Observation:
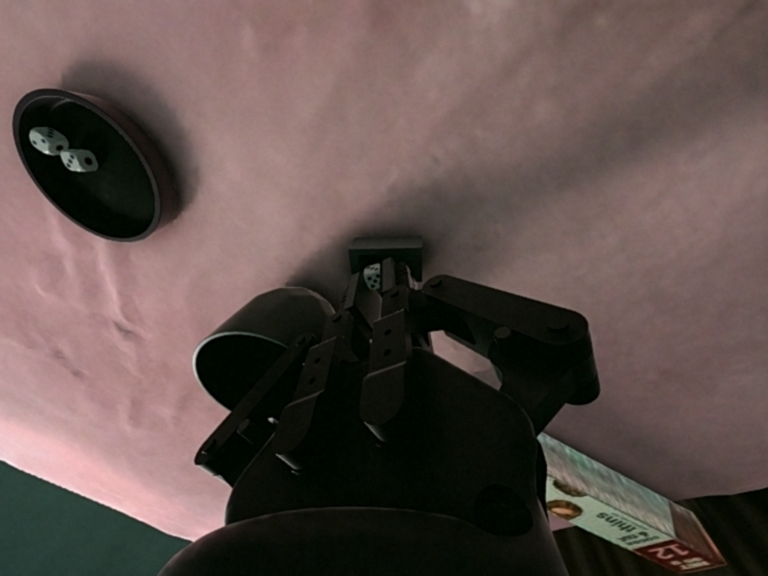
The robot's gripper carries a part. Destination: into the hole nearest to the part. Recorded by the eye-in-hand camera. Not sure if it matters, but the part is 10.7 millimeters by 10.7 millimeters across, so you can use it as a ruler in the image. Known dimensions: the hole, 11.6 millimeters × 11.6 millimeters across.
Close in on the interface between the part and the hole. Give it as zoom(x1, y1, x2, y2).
zoom(320, 210, 420, 310)
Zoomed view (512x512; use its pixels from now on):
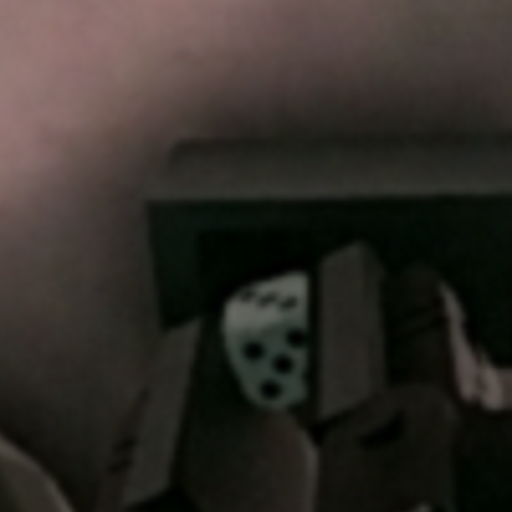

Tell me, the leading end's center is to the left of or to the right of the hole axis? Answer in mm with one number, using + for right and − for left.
4

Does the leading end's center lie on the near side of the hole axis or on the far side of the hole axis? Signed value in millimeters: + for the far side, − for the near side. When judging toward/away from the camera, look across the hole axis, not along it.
1

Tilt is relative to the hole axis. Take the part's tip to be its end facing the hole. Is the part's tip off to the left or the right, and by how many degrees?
The left, 6°

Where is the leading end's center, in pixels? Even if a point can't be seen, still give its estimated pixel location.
(286, 317)

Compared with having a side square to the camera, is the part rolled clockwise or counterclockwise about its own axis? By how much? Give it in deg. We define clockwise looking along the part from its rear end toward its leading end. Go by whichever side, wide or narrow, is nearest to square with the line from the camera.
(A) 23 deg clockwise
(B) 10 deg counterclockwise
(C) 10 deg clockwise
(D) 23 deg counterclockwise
D

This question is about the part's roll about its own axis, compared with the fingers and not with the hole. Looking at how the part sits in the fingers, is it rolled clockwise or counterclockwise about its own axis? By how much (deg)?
8 deg clockwise

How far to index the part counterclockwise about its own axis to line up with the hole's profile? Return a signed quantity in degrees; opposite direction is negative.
-15

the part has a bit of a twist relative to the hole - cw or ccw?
ccw

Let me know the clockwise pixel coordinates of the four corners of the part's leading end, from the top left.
(225, 291), (314, 263), (345, 342), (258, 369)

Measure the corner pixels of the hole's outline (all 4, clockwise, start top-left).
(203, 238), (304, 236), (312, 327), (215, 328)

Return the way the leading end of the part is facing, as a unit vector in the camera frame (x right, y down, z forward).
[0.01, -0.52, 0.85]

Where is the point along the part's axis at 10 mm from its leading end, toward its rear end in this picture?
(283, 361)

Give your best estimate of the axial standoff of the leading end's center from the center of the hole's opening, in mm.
4

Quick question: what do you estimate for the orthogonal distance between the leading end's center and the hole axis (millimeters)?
4
